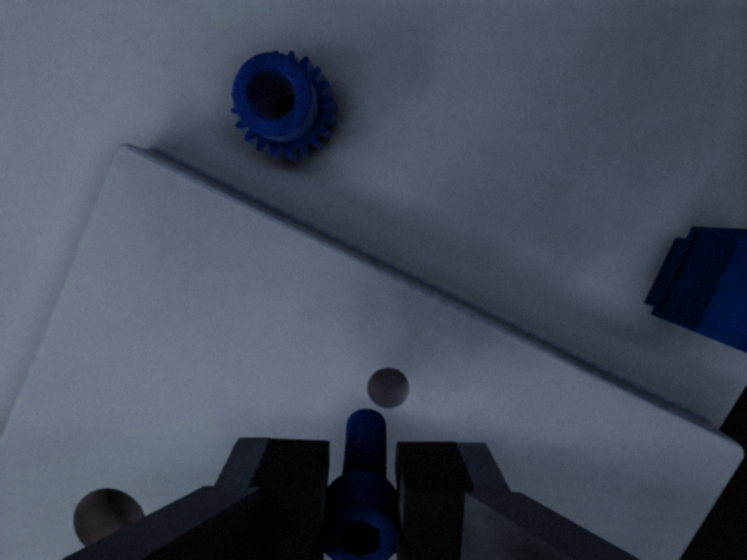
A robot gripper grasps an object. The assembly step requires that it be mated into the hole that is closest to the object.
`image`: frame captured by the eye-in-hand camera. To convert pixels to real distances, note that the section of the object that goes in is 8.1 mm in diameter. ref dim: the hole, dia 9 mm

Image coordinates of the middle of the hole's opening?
x=388, y=388
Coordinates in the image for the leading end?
x=366, y=423
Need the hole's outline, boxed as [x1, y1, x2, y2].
[368, 368, 409, 407]
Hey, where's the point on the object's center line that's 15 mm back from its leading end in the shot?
x=363, y=477
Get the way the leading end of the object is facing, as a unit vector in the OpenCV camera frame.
[0.02, -0.37, 0.93]
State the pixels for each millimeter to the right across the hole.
4.6
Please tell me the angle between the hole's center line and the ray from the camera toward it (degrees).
19
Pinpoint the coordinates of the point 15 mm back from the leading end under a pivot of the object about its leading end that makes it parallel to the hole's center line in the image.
x=361, y=457
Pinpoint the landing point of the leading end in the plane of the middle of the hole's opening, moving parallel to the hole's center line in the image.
x=369, y=403
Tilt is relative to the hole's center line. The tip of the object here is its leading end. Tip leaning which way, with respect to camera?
Toward the camera.
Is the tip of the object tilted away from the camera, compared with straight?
No
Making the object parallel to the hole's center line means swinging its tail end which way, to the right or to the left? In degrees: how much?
2 degrees left
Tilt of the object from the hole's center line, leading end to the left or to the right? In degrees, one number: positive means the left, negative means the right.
2
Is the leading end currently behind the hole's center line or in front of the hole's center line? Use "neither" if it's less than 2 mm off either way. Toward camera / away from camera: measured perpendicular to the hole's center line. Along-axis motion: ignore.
behind
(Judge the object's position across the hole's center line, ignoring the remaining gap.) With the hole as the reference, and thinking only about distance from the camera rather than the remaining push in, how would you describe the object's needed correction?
Closer to the camera
